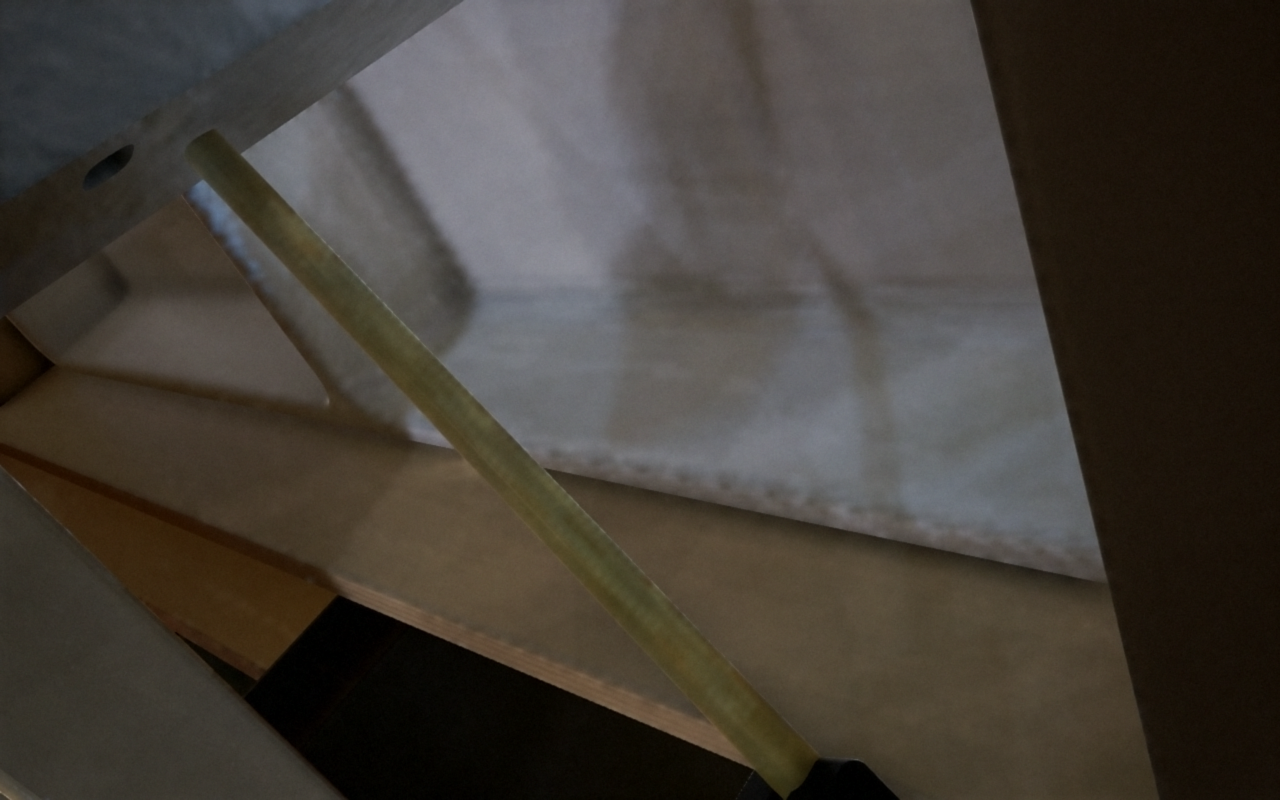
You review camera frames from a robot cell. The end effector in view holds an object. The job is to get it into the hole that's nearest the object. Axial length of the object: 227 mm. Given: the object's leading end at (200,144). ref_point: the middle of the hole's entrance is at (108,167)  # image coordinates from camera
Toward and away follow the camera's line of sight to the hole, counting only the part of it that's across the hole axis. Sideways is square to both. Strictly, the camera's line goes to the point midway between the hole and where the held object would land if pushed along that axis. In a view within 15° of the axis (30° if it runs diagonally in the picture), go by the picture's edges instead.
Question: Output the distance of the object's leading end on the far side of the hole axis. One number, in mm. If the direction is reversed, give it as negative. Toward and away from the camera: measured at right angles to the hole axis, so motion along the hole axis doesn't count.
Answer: 7.7
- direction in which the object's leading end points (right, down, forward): [-0.67, -0.73, -0.12]

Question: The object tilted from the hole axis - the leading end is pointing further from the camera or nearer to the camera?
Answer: further

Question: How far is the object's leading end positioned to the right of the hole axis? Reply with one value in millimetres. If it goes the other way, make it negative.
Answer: 7.8

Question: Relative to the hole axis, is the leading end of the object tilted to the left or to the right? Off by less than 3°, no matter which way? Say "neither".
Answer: neither

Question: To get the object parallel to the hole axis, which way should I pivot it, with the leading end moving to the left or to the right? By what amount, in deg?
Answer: left, 1°
